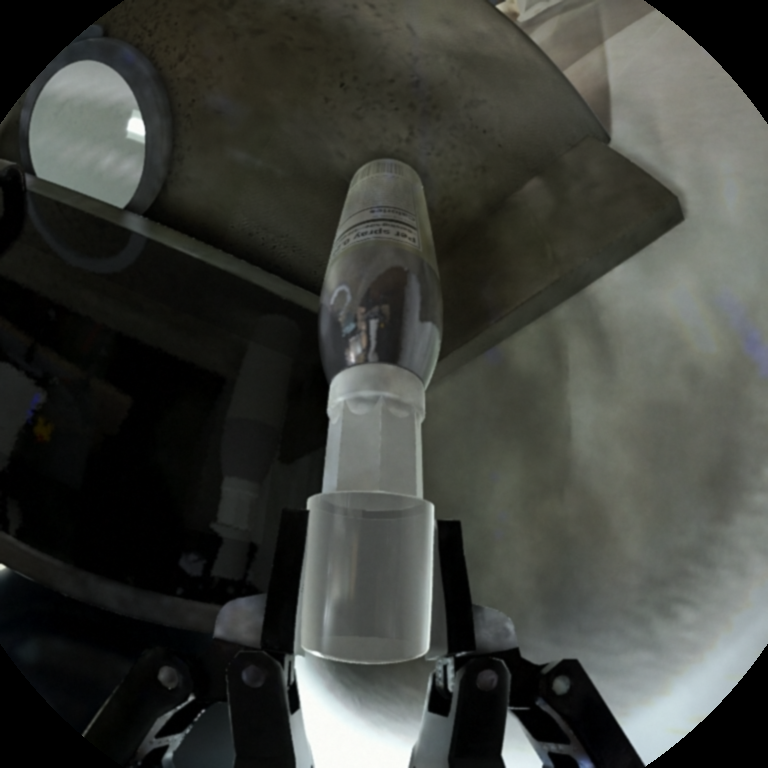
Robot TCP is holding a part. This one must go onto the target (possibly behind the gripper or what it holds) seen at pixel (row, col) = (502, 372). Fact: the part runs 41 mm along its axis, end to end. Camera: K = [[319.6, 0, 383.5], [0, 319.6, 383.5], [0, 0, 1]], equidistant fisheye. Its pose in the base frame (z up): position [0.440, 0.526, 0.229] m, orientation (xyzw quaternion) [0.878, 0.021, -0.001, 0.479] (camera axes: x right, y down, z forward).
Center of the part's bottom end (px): (370, 508)
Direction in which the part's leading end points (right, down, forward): [0.03, -0.82, 0.58]
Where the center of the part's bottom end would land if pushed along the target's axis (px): (370, 500)

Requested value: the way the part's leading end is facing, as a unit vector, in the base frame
[0.01, -0.04, -1.00]

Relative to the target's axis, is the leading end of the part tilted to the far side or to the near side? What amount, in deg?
Far side, 2 deg

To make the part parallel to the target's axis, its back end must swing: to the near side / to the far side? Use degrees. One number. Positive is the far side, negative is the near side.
2

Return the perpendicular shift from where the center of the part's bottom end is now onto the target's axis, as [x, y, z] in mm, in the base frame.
[0.5, -2.9, 0.0]

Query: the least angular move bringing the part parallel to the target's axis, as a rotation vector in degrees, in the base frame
[2, 1, 0]

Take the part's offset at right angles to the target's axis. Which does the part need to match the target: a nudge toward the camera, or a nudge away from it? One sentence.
It needs a nudge away from the camera.

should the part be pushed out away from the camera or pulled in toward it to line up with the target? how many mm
pushed out away from the camera, 2.9 mm
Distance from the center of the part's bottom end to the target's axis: 0.0029 m
